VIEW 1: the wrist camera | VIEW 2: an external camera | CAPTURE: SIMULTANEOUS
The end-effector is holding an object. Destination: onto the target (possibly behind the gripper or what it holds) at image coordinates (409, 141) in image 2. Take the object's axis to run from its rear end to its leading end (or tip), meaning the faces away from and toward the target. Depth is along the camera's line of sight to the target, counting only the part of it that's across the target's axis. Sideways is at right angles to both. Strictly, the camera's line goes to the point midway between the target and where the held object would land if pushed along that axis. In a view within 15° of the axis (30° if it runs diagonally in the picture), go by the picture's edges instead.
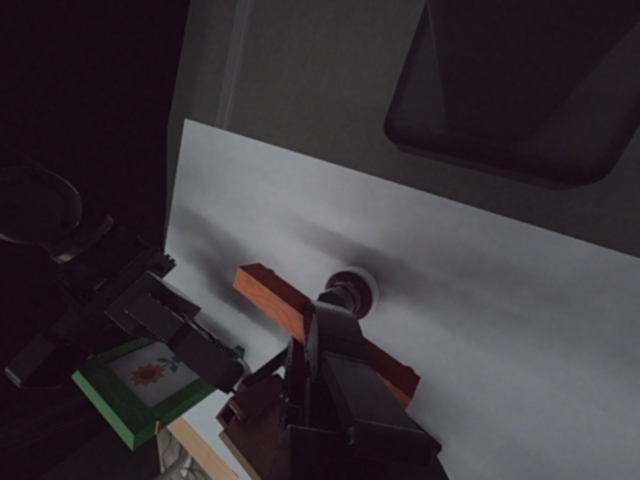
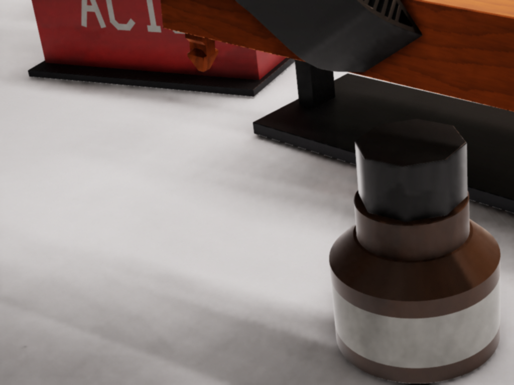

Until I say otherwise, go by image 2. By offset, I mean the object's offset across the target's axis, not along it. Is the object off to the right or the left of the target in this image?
The left
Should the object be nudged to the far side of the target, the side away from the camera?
No
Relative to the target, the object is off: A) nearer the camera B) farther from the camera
B
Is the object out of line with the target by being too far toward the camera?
No
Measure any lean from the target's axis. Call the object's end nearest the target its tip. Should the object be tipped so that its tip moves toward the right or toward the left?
Its tip should move toward the right.
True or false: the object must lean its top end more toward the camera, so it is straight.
False
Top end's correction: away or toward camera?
away
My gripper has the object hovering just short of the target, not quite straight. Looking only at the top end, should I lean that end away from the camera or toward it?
Away from the camera.
